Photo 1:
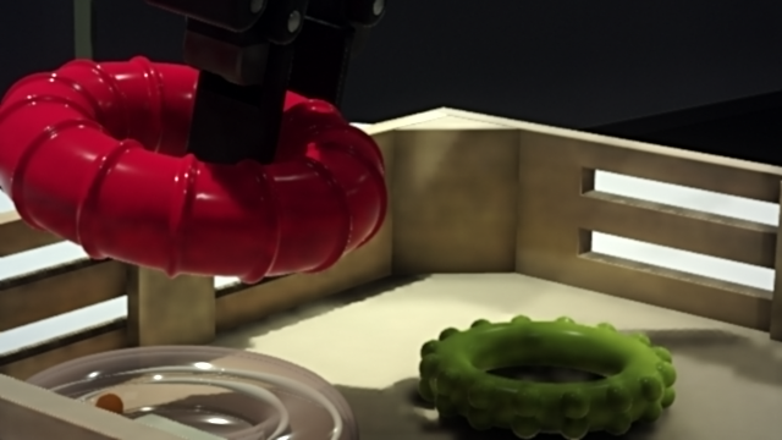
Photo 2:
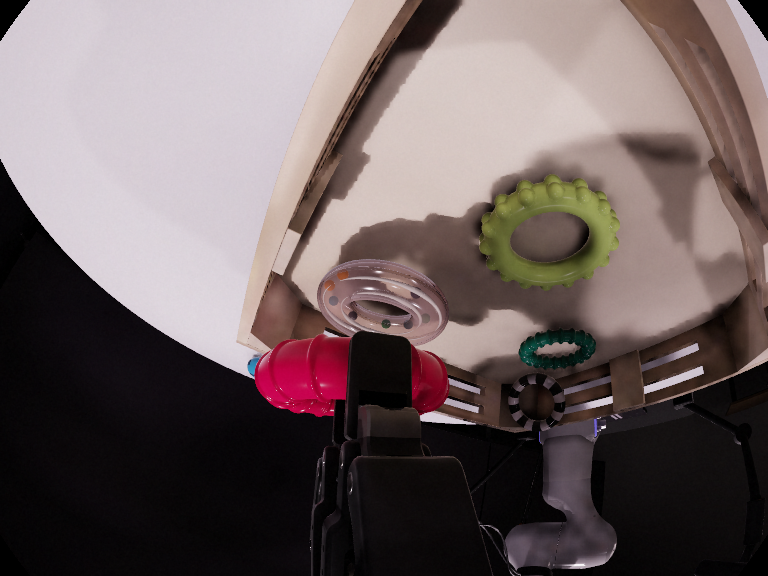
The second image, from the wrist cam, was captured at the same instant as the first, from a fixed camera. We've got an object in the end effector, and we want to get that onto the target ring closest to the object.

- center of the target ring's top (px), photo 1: (172, 392)
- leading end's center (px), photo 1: (181, 216)
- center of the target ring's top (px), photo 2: (378, 324)
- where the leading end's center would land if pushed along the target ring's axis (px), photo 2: (368, 301)

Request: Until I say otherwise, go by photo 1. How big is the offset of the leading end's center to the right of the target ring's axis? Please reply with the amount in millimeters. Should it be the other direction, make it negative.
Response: +2.4
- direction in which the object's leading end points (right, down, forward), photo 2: [0.01, -0.87, 0.49]
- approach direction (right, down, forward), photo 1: [-0.02, 0.97, 0.26]

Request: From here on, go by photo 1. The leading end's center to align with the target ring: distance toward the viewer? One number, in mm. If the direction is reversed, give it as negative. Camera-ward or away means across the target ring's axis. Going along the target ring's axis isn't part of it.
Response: +26.0
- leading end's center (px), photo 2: (353, 359)
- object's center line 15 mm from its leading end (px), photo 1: (191, 158)
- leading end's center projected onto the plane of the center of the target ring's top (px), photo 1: (182, 355)

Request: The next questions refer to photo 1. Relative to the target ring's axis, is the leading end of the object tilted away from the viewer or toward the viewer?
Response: away

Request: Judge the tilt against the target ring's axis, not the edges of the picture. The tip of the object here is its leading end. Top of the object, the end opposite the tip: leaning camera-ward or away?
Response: Camera-ward
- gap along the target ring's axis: 34.6 mm
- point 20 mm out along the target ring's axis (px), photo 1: (171, 308)

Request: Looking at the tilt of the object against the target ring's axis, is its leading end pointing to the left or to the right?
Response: left

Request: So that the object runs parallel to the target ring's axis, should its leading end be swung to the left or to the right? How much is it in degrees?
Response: 9° right

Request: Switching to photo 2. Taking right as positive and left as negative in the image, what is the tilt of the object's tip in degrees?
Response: -11°

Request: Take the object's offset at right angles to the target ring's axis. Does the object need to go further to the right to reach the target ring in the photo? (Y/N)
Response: Y
